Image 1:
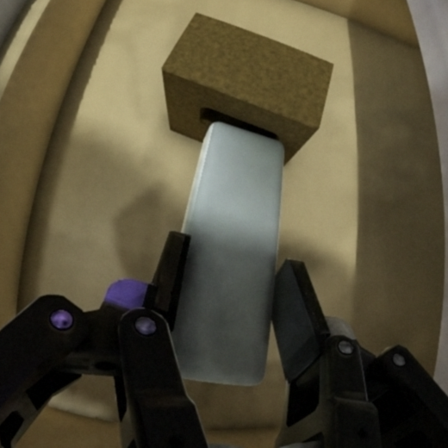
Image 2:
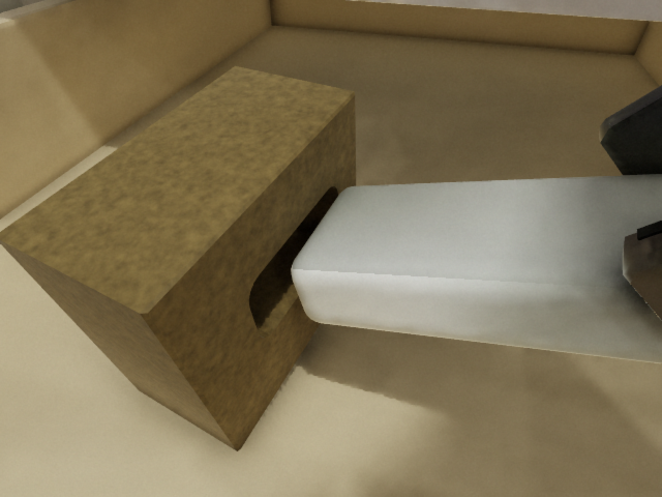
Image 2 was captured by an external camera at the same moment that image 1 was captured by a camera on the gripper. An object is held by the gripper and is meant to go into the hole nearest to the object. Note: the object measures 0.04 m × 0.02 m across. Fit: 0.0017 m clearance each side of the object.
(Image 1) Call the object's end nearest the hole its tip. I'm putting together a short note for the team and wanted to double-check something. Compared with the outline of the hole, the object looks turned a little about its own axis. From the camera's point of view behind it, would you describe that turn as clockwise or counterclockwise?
Clockwise
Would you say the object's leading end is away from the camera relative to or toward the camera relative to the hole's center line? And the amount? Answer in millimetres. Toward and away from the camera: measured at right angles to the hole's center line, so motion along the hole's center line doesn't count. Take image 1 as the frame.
toward, 0.9 mm
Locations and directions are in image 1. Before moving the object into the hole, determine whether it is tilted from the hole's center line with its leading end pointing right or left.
left
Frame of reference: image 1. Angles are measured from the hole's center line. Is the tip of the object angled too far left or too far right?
Too far left
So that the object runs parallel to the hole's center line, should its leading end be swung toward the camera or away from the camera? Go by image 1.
toward
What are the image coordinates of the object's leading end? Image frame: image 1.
(244, 138)
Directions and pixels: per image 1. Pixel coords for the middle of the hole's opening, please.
(237, 129)
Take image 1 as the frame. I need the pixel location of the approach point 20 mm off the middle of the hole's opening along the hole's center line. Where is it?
(224, 163)
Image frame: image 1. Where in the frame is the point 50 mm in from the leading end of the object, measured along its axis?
(230, 228)
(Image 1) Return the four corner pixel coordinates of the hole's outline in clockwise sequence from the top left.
(200, 104), (282, 136), (271, 151), (199, 123)
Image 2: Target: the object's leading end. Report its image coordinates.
(322, 249)
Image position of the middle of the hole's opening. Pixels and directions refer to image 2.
(301, 259)
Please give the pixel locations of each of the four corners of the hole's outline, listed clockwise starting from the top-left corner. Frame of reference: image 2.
(337, 178), (340, 236), (263, 346), (244, 292)
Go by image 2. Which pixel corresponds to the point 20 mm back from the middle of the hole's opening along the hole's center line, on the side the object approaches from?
(369, 285)
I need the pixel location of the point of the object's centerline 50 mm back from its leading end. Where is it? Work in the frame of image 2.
(526, 255)
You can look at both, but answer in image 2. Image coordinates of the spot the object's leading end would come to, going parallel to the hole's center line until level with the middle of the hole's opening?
(310, 244)
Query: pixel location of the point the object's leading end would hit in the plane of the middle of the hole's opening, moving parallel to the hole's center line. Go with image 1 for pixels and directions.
(247, 132)
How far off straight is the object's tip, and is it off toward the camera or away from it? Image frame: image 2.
7°, away from the camera
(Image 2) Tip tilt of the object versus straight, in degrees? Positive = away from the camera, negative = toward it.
+7°
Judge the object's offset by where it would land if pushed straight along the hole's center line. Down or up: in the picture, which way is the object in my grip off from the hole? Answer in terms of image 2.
up
